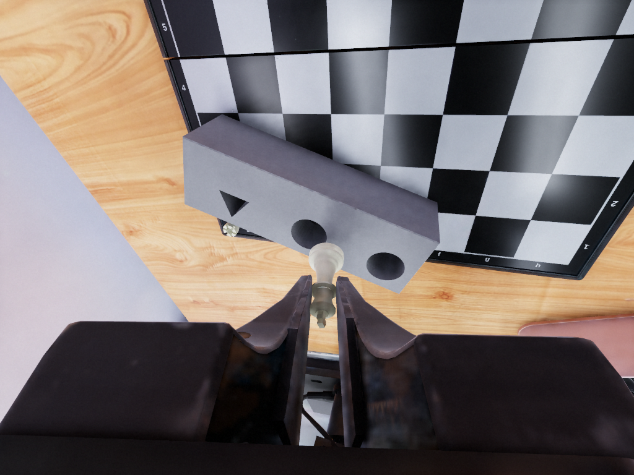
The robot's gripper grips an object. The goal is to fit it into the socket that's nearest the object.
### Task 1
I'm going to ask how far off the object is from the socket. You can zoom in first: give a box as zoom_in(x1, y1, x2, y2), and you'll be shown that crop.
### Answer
zoom_in(250, 180, 410, 340)
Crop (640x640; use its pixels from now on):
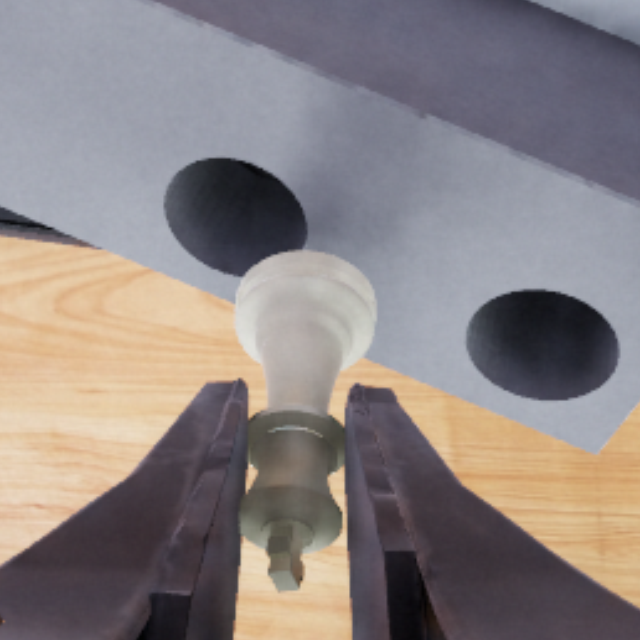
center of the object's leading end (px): (306, 301)
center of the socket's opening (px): (234, 219)
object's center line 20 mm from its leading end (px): (297, 407)
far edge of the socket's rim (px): (215, 269)
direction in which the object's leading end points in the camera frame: [0.08, -0.63, 0.77]
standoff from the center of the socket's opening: 17 mm
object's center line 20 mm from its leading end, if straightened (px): (267, 402)
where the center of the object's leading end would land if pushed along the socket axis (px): (334, 227)

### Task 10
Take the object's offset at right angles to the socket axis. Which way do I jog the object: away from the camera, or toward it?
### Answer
away

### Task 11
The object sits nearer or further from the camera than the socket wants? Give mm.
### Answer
Nearer, 7 mm.

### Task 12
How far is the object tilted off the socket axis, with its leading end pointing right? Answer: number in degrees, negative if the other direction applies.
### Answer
-11
